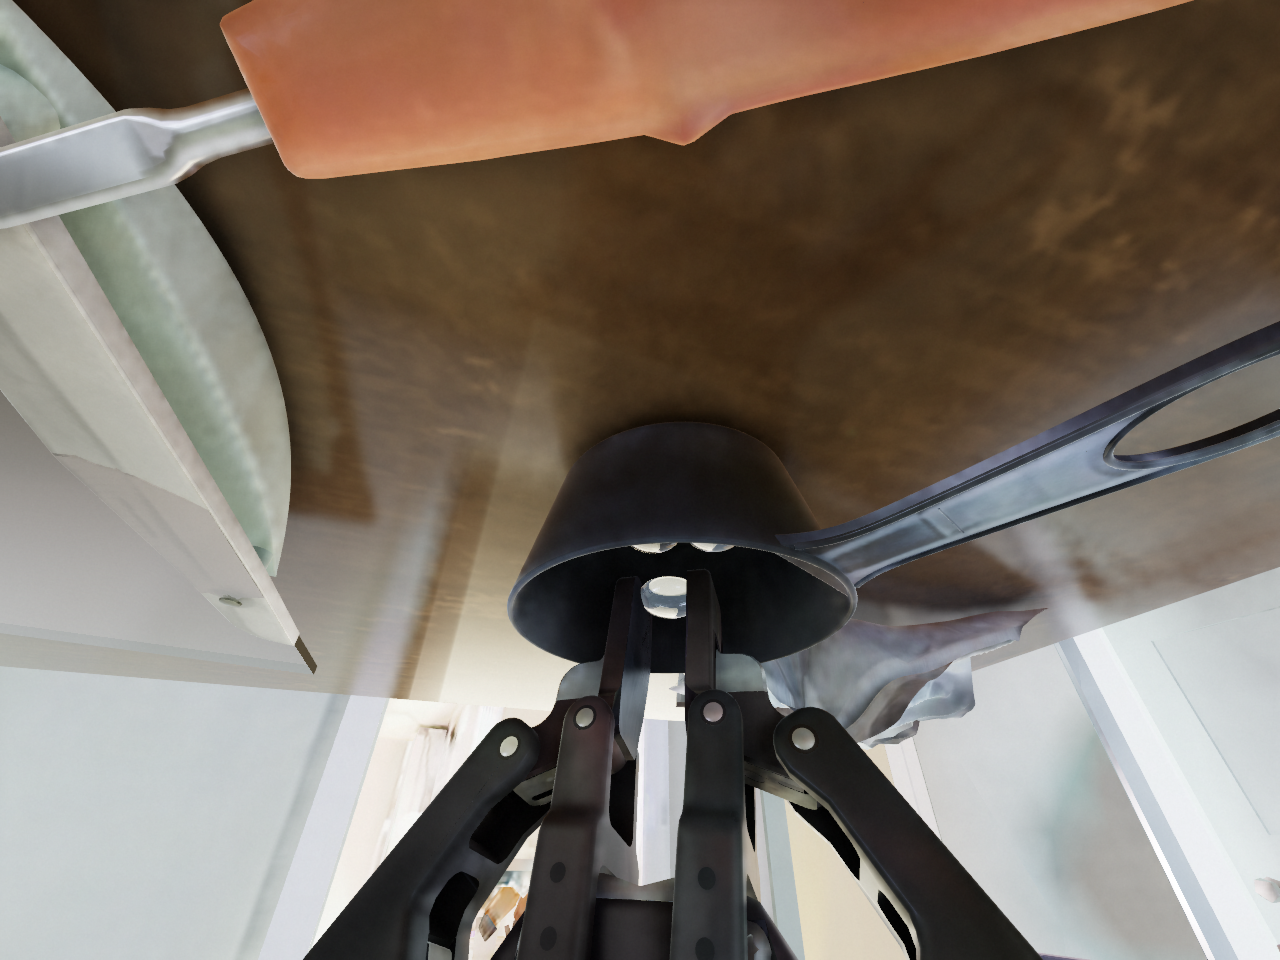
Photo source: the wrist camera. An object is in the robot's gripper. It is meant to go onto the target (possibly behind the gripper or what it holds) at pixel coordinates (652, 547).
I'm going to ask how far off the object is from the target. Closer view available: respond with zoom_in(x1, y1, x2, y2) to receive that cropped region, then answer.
zoom_in(600, 500, 740, 640)
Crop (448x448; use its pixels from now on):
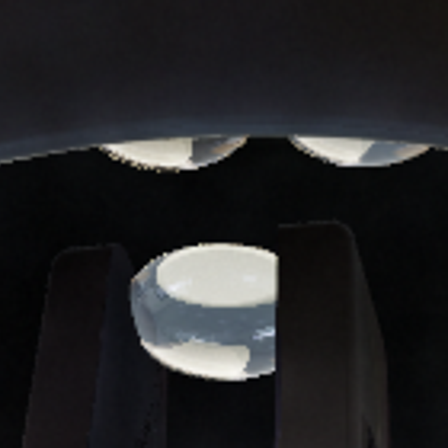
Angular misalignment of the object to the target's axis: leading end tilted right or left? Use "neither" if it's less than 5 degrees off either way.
neither
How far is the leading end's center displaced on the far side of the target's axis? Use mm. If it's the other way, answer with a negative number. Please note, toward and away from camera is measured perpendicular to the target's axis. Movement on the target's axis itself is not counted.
2.1
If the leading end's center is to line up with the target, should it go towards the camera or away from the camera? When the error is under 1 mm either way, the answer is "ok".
Towards
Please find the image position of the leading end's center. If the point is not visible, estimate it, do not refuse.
(222, 277)
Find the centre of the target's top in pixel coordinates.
(168, 151)
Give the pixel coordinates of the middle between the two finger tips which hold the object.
(223, 298)
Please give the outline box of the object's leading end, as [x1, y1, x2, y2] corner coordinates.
[132, 234, 314, 316]
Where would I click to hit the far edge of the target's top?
(169, 178)
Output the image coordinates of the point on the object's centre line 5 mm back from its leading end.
(223, 325)
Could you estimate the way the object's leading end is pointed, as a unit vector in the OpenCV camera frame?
[0.04, -0.79, 0.62]
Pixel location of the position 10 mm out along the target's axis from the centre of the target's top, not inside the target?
(168, 241)
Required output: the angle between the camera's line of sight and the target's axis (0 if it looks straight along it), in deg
61 degrees
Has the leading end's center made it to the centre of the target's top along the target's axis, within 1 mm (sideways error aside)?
No
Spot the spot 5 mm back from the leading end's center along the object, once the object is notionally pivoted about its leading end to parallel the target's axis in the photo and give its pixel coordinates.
(223, 325)
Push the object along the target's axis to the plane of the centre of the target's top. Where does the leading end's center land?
(220, 161)
